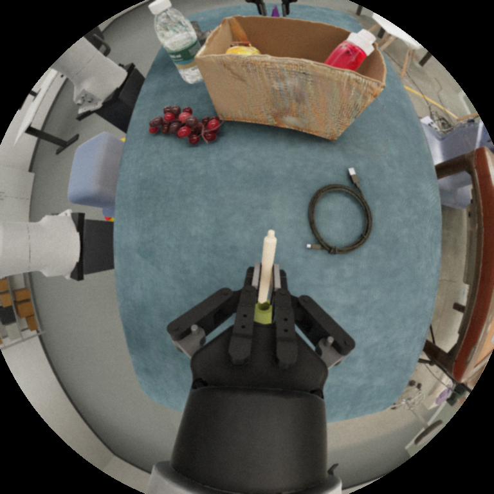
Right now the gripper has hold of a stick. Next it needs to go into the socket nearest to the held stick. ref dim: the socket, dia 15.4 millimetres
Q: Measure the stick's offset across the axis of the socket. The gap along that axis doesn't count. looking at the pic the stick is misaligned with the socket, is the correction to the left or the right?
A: to the right
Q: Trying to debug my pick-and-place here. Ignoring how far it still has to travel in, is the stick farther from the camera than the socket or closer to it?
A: Closer
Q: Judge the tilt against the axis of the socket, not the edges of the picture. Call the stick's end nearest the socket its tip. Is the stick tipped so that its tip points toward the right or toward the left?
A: Its tip points toward the left.
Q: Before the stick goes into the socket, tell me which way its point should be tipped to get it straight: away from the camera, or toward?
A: Toward
